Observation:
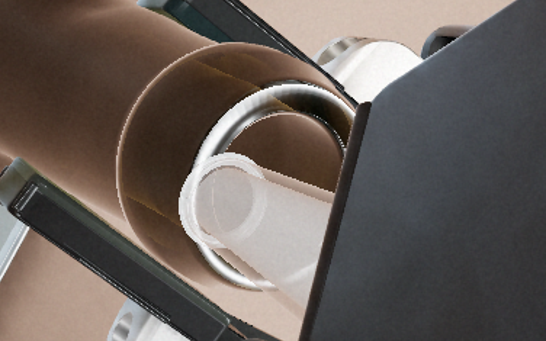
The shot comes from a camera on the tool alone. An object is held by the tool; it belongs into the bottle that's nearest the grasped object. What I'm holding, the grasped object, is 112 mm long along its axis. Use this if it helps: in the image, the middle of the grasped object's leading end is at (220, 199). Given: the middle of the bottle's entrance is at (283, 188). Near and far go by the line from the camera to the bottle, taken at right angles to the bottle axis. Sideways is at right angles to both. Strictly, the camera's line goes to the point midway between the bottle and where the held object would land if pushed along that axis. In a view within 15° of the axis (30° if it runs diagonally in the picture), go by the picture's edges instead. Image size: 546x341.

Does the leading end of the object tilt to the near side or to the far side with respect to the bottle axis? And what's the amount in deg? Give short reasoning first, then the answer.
Leading end at (220, 199)
20 mm back along its center line: (301, 245)
If it were straight, that would be at (299, 243)
The difference has a component of 2.5 px to the far side
At about 7.22 px/mm, that's 2.5 / 7.22 = 0.3 mm
Its rear end leans asin(0.3 / 20) = 1° that way, so its leading end points to the near side
Final answer: 1° to the near side

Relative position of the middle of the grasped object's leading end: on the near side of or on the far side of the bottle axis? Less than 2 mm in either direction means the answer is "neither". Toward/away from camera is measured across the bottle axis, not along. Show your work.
Leading end at (220, 199), bottle at (283, 188)
Gap along the axis ≈ 2.1 mm
Pushed straight in, it lands at (213, 195)
Its miss has a component of 59.1 px to the near side
Scale that way ≈ 6.66 px/mm
Offset = 59.1 / 6.66 = 8.9 mm
Final answer: near side

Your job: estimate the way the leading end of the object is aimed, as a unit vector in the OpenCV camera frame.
[-0.50, -0.23, 0.83]
